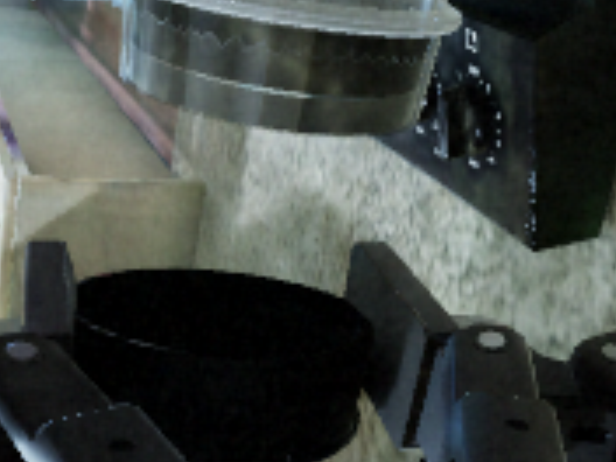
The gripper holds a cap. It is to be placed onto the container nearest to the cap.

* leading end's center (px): [217, 307]
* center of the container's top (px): [269, 90]
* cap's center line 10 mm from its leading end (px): [211, 361]
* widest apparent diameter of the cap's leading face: 315 px
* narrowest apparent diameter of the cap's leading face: 89 px
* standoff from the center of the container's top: 39.0 mm
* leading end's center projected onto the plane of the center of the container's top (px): [253, 88]
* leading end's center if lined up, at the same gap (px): [233, 308]
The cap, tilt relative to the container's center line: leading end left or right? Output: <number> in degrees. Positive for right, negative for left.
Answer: -3.8
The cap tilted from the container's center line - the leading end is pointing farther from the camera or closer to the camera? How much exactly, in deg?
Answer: 10.8° farther
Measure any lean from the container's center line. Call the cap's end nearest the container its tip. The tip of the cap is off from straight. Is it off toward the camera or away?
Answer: away
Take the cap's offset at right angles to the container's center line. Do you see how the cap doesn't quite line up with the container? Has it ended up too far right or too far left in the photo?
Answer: It's ended up too far left.
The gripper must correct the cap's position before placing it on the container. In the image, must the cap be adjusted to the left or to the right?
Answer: To the right
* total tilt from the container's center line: 11.4°
